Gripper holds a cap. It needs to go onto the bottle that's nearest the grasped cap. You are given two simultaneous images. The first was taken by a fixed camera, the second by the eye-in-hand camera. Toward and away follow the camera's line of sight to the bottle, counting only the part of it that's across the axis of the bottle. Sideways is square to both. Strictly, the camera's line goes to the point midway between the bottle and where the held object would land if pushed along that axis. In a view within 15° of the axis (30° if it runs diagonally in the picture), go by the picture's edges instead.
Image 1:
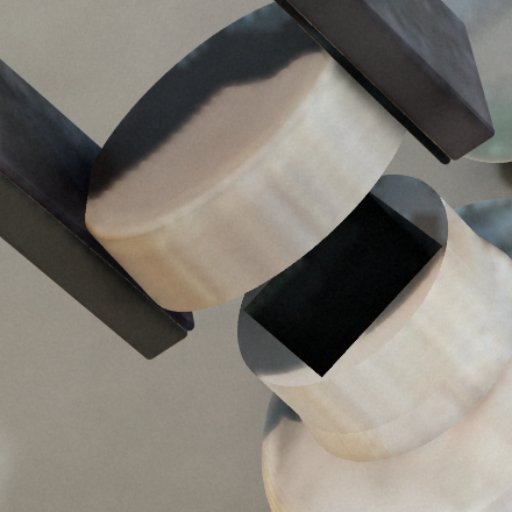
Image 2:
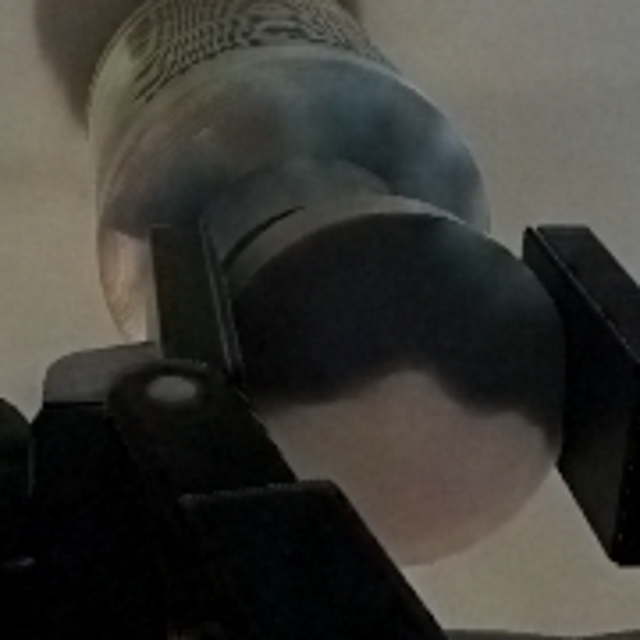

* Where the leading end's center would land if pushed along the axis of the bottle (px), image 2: x=341, y=307
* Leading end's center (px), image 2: x=368, y=362
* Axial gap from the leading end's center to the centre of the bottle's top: 15 mm

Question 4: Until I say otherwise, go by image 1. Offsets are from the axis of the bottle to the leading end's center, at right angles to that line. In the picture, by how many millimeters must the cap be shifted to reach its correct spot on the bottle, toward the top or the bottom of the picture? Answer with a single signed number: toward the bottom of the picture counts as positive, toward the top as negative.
+2 mm

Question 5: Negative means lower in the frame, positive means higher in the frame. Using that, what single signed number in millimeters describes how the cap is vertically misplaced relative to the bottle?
+2 mm
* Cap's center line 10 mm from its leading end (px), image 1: x=224, y=127
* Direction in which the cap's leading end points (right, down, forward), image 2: [0.01, -0.11, 0.99]
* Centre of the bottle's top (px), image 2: x=325, y=317
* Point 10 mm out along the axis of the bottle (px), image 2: x=340, y=353
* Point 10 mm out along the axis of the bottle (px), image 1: x=292, y=230
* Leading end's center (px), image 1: x=278, y=187
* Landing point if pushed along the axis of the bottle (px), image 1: x=353, y=262
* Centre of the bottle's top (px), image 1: x=340, y=278

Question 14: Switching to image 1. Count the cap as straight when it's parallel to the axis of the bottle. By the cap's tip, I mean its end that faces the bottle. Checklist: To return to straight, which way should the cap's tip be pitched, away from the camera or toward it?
The tip should be pitched 11° away from the camera.

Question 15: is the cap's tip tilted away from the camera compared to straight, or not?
no
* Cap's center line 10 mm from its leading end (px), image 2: x=386, y=386
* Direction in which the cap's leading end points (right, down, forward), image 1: [0.58, 0.67, 0.46]

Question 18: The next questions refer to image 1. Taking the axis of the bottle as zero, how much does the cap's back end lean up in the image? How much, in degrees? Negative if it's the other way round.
+3

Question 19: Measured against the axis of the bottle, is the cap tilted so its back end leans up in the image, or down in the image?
Up
